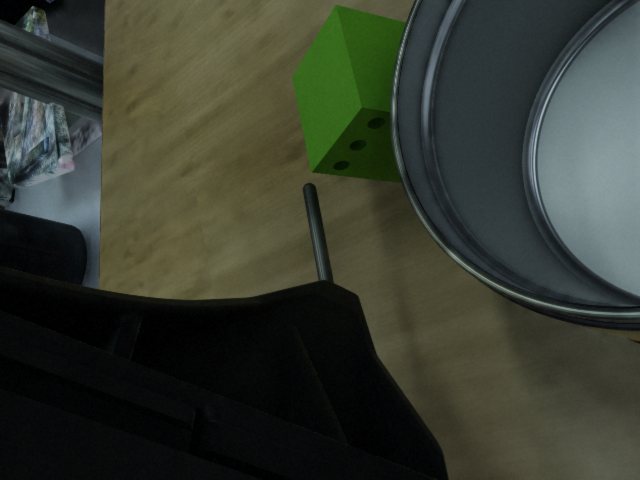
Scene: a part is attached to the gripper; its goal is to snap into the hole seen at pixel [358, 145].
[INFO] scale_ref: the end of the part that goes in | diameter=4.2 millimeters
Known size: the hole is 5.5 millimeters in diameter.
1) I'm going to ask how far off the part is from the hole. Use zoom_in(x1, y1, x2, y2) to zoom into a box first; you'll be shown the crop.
zoom_in(190, 80, 370, 260)
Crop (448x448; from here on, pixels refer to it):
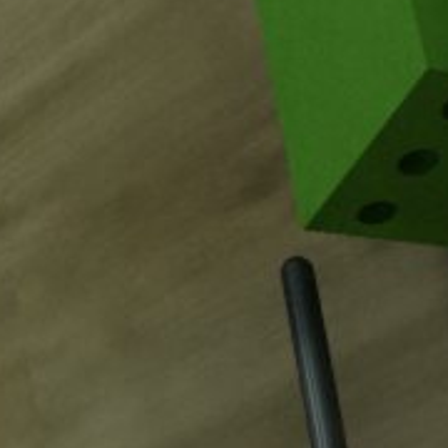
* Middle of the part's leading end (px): (295, 262)
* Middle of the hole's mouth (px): (418, 162)
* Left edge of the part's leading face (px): (278, 266)
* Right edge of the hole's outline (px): (440, 157)
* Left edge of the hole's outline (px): (397, 167)
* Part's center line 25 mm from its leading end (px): (328, 442)
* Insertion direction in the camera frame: [-0.17, -0.88, 0.44]
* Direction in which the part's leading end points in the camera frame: [-0.16, -0.89, 0.43]
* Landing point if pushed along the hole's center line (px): (281, 192)
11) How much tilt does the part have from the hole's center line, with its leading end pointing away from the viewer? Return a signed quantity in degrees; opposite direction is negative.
0
